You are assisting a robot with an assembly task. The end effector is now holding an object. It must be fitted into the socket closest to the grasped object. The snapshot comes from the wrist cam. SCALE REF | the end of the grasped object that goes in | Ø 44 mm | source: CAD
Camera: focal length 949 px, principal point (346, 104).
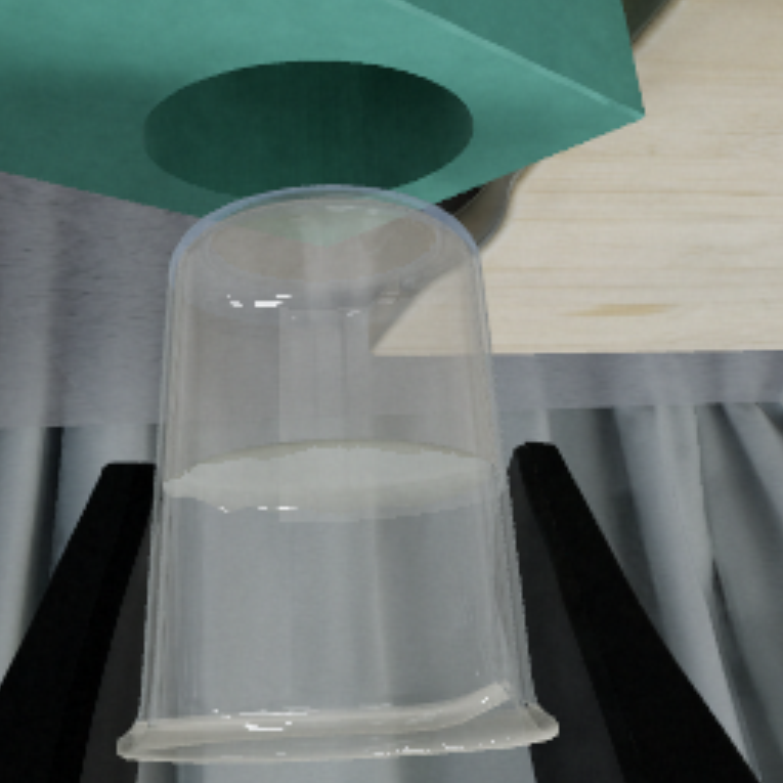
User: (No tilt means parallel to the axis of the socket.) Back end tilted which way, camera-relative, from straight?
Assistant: Toward the camera.
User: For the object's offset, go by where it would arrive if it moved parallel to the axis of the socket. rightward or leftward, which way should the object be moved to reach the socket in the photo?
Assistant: leftward
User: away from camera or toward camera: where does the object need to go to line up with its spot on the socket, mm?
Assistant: toward camera, 11.3 mm
